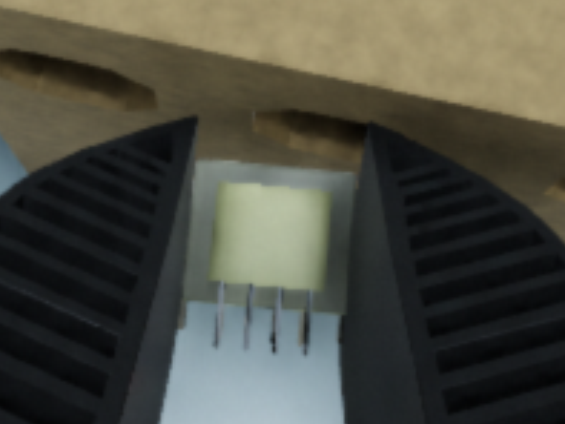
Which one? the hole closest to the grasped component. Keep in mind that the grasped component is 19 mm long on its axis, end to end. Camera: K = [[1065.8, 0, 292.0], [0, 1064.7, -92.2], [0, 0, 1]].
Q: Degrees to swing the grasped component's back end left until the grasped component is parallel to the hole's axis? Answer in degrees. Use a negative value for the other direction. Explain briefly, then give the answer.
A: Leading end at [276, 166]
10 mm back along its center line: [267, 261]
If it were straight, that would be at [256, 258]
The difference has a component of 10.8 px right
At about 9.32 px/mm, that's 10.8 / 9.32 = 1.2 mm
Its back end leans asin(1.2 / 10) = 7° that way, so its leading end points left
Answer: 7
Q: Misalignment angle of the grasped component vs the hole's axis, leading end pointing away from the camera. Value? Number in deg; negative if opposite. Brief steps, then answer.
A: If it were straight, the grasped component would be seen about 76° from end-on
It's seen about 87° from end-on
Its back end leans 87 - 76 = 11° farther from the camera, so its leading end points closer to the camera
Answer: -11
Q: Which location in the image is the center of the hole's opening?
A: [339, 139]
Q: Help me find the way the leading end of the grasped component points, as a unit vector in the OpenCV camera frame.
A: [0.09, -0.95, 0.29]
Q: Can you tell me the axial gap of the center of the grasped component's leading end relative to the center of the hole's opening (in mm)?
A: 5.3 mm
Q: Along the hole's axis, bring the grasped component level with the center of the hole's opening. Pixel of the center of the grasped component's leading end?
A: [285, 120]
